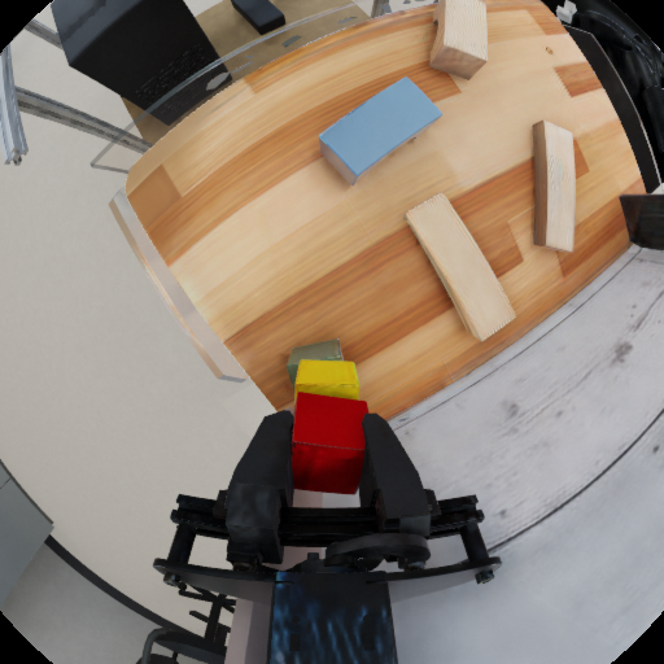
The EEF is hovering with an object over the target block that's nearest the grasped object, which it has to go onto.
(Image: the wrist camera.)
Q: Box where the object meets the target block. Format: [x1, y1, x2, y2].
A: [260, 380, 390, 510]
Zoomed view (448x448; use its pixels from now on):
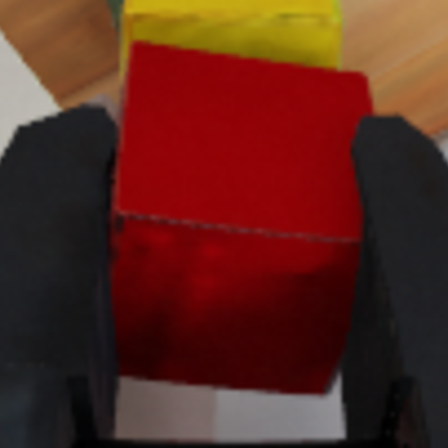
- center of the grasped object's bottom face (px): [229, 140]
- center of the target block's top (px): [229, 113]
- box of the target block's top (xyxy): [120, 11, 346, 202]
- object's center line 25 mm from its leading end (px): [231, 290]
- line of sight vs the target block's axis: 32°
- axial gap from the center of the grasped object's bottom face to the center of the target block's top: 6.1 mm
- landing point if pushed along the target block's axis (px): [229, 115]
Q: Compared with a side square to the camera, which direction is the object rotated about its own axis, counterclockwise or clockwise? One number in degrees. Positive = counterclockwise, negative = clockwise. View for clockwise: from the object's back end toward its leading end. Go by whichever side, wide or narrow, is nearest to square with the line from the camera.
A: -11
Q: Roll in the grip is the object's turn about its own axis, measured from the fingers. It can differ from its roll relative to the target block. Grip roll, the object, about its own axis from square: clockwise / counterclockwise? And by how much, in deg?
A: clockwise, 10°
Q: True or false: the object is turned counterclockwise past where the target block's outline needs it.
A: False
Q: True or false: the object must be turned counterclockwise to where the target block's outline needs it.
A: True
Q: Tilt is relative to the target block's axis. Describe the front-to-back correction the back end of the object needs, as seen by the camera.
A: Leaning toward the camera
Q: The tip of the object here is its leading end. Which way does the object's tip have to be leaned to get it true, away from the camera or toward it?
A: Away
